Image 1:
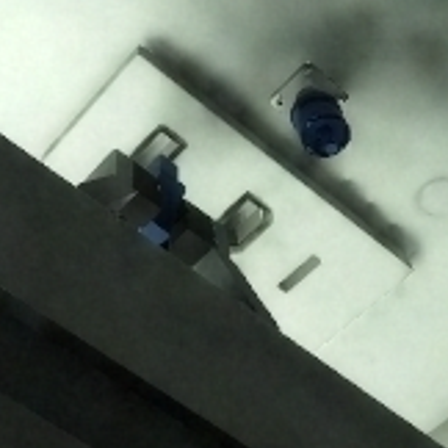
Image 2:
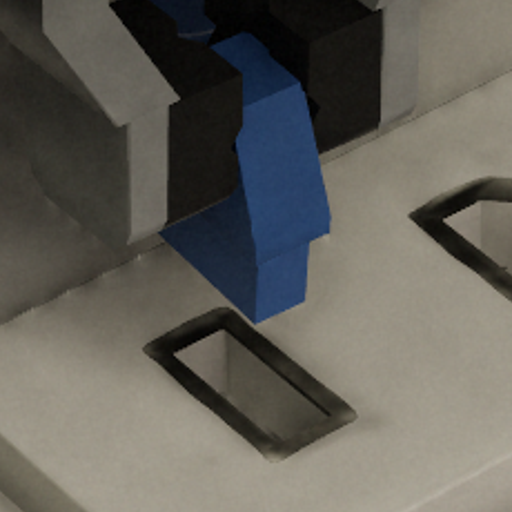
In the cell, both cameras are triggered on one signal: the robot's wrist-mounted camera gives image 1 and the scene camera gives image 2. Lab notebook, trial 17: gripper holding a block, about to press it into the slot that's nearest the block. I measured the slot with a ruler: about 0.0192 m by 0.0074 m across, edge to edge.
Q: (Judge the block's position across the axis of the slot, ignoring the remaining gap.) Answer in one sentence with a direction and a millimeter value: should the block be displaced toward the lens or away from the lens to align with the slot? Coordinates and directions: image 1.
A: It should be displaced 2.1 mm away from the lens.
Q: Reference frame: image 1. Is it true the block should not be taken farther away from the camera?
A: No
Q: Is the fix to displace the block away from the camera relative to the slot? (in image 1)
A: Yes
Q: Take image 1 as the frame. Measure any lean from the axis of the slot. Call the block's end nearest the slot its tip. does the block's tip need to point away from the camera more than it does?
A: yes
